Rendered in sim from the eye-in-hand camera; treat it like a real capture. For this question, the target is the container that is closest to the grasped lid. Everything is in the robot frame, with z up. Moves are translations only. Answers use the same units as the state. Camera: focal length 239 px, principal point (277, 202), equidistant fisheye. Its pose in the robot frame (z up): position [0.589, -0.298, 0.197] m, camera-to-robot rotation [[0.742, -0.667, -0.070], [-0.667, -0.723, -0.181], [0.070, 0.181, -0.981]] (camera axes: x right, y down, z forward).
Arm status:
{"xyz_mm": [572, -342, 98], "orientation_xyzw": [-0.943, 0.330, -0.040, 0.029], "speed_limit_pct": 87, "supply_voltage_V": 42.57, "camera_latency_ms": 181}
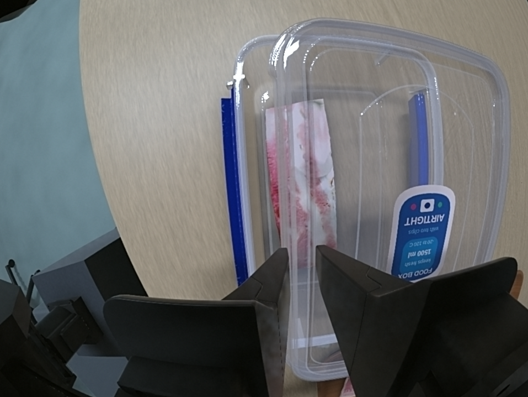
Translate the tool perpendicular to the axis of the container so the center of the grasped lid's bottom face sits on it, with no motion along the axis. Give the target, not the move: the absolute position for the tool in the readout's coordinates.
[562, -319, 98]
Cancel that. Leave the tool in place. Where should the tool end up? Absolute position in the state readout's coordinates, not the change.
[572, -342, 98]
